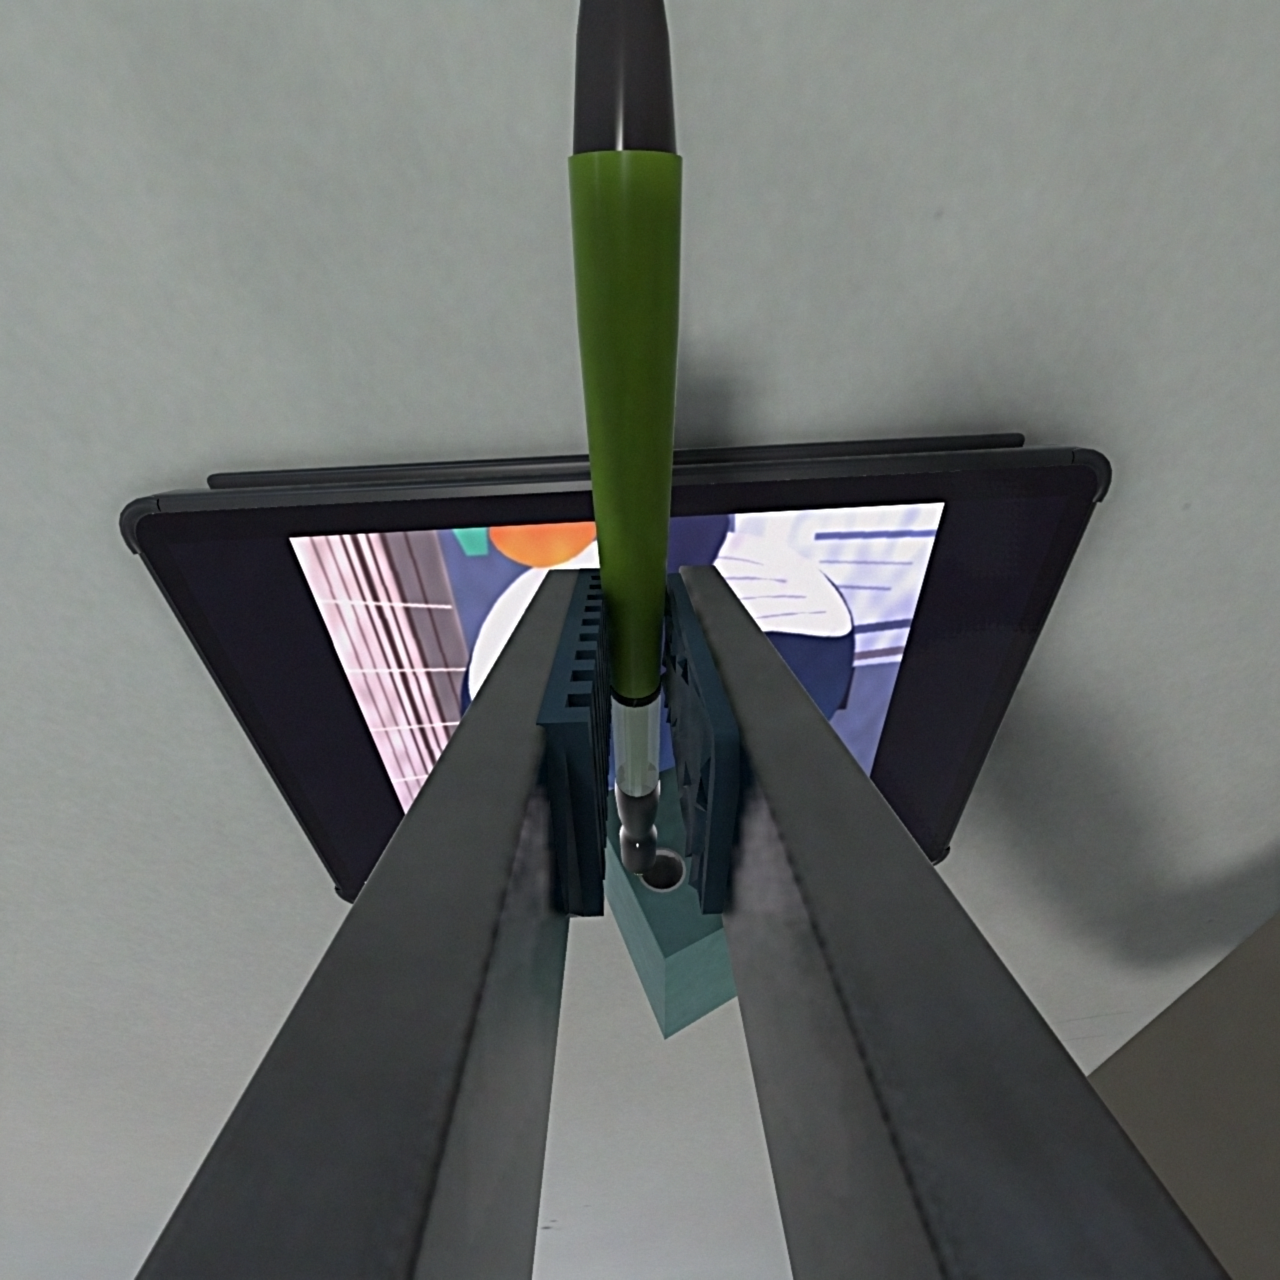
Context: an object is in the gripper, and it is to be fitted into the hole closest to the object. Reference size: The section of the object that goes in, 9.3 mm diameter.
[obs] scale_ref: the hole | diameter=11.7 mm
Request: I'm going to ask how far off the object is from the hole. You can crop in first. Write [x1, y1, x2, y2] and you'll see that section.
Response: [550, 770, 730, 950]
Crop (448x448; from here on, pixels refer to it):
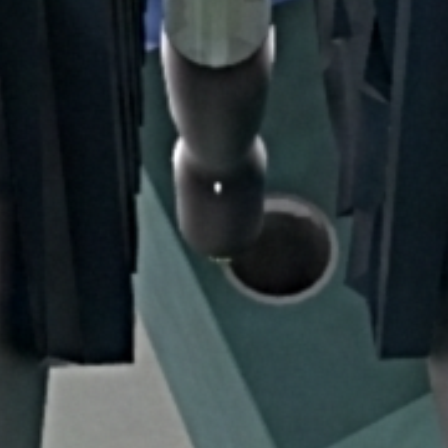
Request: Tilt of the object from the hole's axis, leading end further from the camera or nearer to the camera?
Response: Further
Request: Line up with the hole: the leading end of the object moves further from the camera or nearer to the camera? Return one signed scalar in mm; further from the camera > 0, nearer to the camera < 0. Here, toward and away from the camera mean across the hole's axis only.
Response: -0.4
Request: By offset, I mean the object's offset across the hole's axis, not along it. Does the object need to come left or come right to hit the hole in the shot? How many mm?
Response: Right, 6.2 mm
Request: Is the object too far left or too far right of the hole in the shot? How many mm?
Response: Left, 6.2 mm
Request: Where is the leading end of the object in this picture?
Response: (221, 220)
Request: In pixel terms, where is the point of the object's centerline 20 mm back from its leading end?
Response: (219, 132)
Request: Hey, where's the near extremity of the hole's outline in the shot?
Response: (280, 297)
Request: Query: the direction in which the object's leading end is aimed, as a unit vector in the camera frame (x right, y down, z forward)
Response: [0.01, 0.75, 0.66]
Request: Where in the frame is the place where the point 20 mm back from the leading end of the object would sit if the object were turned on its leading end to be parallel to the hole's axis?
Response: (216, 92)
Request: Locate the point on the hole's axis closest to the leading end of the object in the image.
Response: (277, 223)
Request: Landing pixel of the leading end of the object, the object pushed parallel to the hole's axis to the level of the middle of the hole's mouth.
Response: (221, 243)
